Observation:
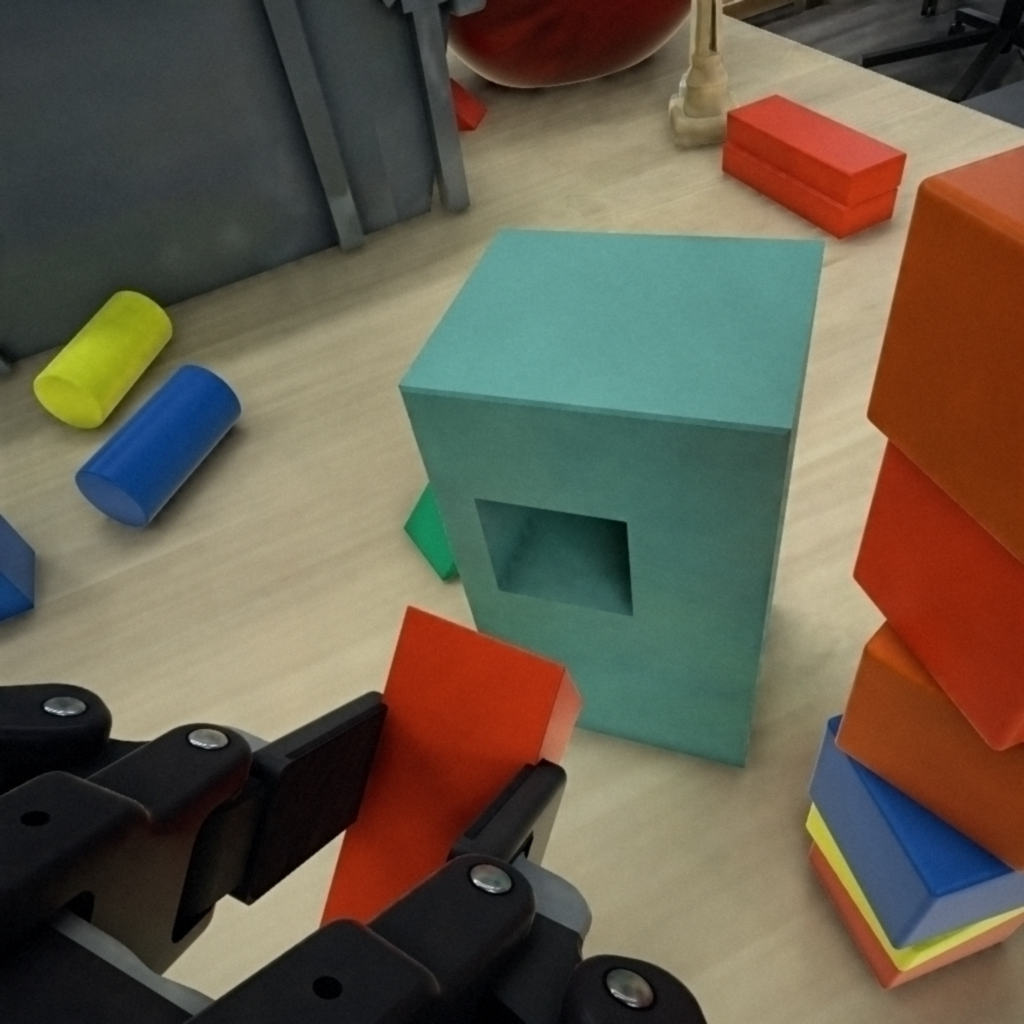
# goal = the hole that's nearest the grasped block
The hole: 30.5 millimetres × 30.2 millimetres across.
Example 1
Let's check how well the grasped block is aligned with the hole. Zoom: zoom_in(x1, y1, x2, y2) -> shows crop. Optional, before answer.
zoom_in(220, 360, 810, 950)
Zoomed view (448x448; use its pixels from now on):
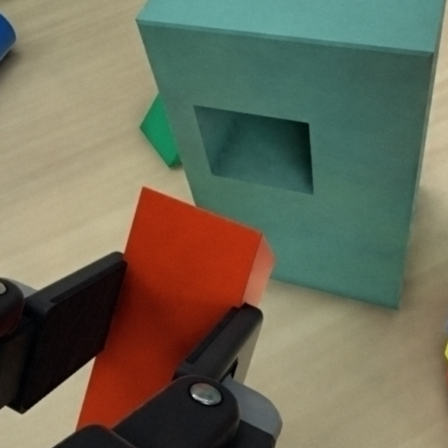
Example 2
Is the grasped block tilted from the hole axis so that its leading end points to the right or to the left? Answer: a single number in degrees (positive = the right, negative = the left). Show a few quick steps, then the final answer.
Leading end at (213,224)
30 mm back along its center line: (159,347)
If it were straight, that would be at (165,344)
The difference has a component of 4.5 px to the left
At about 4.63 px/mm, that's 4.5 / 4.63 = 1.0 mm
Its back end leans asin(1.0 / 30) = 2° that way, so its leading end points to the right
Answer: 2
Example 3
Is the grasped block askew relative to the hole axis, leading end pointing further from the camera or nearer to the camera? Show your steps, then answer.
If it were straight, the grasped block would be seen about 63° from end-on
It's seen about 81° from end-on
Its back end leans 81 - 63 = 18° further from the camera, so its leading end points nearer to the camera
Answer: nearer
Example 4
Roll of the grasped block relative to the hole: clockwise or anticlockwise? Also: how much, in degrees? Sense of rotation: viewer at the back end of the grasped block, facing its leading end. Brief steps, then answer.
Across its leading end, its midline runs from (160,203) to (270,247)
Matched to the hole, that would run from (161,204) to (269,245)
So it's rolled about 5° clockwise
Answer: clockwise, 5°
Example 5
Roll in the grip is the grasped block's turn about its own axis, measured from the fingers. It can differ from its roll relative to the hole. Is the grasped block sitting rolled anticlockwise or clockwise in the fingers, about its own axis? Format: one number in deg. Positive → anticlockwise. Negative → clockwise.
1
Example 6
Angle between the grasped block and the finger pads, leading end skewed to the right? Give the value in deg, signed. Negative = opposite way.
0
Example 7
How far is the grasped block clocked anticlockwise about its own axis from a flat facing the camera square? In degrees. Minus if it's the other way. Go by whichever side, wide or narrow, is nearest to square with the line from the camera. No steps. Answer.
16
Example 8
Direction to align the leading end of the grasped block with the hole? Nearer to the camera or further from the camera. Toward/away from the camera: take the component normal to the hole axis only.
further
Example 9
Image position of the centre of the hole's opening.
(255,151)
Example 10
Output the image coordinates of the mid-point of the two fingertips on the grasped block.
(178,316)
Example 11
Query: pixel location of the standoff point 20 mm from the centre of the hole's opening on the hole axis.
(231,213)
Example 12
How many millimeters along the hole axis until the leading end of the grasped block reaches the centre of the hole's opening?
26.0 mm
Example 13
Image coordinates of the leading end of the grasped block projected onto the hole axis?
(223,233)
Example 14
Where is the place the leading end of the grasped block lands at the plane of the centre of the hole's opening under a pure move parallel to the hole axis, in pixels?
(246,142)
